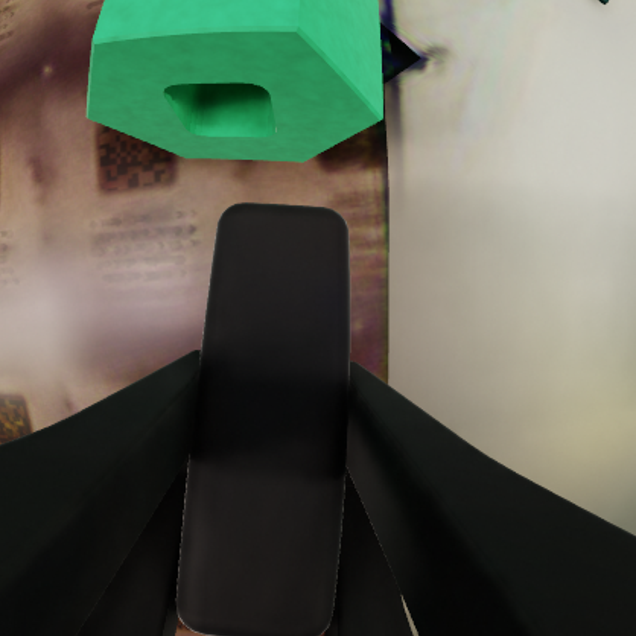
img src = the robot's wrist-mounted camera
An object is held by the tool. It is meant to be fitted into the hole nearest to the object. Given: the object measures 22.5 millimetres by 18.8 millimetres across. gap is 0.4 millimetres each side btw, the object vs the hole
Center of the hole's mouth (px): (223, 113)
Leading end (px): (282, 233)
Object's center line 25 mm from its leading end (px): (272, 391)
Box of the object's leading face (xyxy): [224, 193, 345, 264]
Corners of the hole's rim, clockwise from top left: (156, 85), (267, 83), (278, 137), (190, 136)
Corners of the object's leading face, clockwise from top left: (224, 193), (345, 200), (327, 264), (234, 259)
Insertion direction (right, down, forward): [0.09, -0.99, 0.05]
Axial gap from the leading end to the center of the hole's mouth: 0.0250 m
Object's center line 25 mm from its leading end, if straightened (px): (268, 390)
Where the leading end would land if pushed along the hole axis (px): (292, 95)
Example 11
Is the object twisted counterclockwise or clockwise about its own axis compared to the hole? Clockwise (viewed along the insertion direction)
Clockwise
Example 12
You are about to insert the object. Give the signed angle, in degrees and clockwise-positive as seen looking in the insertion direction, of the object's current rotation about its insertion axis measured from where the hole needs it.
+4°
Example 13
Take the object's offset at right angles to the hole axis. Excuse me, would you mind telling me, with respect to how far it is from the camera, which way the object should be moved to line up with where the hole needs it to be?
Farther from the camera
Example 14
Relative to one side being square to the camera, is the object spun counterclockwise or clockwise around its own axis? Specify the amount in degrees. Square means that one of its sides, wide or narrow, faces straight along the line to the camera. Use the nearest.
0°
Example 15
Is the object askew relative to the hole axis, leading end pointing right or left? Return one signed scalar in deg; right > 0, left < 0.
0
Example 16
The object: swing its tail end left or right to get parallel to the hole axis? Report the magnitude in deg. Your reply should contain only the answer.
0°
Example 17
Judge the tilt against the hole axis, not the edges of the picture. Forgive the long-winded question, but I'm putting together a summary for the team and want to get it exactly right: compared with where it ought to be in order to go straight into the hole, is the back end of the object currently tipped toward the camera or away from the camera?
Toward
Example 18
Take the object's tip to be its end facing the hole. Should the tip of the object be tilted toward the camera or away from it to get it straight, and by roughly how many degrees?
Toward the camera, 19°
